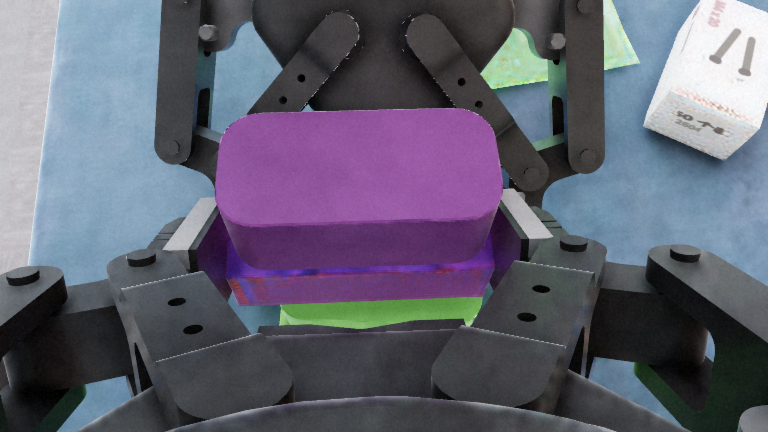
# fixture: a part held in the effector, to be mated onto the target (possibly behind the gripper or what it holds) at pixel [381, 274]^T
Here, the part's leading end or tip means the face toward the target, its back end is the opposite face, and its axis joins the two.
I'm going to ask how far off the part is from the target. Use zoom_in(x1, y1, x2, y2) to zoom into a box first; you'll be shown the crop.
zoom_in(120, 12, 540, 432)
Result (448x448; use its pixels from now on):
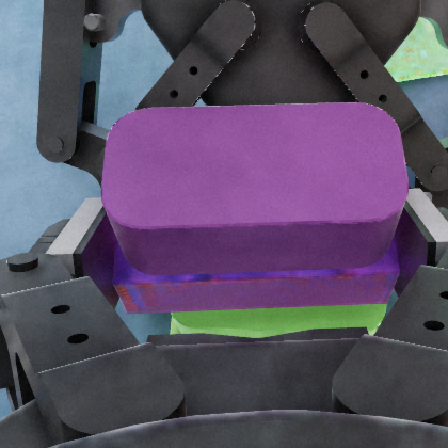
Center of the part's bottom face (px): (256, 251)
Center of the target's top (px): (278, 280)
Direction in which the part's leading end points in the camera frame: [-0.02, 0.48, 0.88]
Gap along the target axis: 18.2 mm
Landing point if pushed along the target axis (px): (257, 273)
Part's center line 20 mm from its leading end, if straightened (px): (255, 221)

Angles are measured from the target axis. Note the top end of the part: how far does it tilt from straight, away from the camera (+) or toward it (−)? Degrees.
6°

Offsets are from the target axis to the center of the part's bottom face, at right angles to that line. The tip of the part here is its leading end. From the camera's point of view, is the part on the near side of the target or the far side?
The far side.

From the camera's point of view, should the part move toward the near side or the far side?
Toward the near side.

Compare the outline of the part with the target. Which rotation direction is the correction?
Clockwise

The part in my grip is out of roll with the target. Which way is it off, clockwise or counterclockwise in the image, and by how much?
Counterclockwise, by 4°.
